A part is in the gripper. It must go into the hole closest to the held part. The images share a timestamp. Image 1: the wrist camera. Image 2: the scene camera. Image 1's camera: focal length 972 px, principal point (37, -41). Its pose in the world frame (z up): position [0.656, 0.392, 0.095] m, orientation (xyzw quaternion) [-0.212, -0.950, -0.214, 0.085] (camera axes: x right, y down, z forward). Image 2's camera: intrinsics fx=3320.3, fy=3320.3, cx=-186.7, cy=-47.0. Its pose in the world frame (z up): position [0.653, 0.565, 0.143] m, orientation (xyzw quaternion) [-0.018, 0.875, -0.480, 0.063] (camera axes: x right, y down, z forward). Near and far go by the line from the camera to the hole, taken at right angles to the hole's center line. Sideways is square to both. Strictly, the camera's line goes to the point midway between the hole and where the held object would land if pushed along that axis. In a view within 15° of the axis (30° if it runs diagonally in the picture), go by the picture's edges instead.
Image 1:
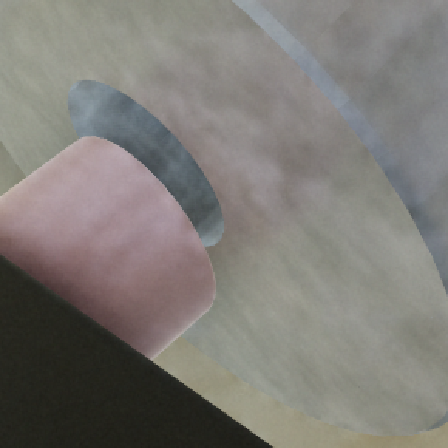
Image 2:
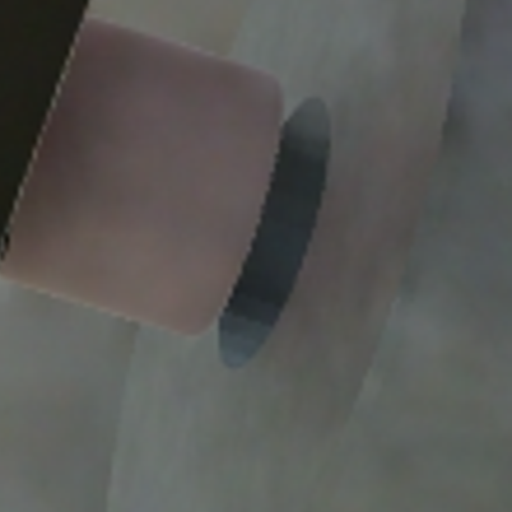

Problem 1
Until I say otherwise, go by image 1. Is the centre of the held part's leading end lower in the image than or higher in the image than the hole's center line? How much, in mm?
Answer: 2.7 mm lower
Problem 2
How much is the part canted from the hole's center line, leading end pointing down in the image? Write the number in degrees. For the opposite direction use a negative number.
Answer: 5
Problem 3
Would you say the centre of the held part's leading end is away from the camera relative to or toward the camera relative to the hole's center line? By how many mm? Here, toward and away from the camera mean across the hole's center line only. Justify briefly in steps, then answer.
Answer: Image 1: leading end at (145, 218), hole at (141, 163)
Image 2: leading end at (242, 208), hole at (272, 232)
Let g be the gap along the axis, d the offset away from image 1's camera, and s the offset downward in image 1
s ≈ 2.7 mm
In image 1 it looks 2.2 mm out along the axis: 0.93 g + 0.38 d - 0.01 s = 2.2
In image 2 it looks -0.6 mm across the axis (down is positive): 0.99 d - 0.17 s = -0.6
Solving: g = 2.5 mm, d = -0.1 mm
Answer: 0.1 mm toward
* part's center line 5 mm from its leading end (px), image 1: (87, 265)
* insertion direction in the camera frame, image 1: [0.72, -0.55, 0.43]
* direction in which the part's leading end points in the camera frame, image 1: [0.78, -0.48, 0.40]
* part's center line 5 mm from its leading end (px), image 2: (142, 177)
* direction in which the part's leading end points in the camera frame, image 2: [0.95, 0.30, 0.01]
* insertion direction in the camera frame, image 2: [0.94, 0.31, 0.10]
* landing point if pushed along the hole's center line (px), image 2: (290, 224)
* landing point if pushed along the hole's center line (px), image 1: (170, 193)
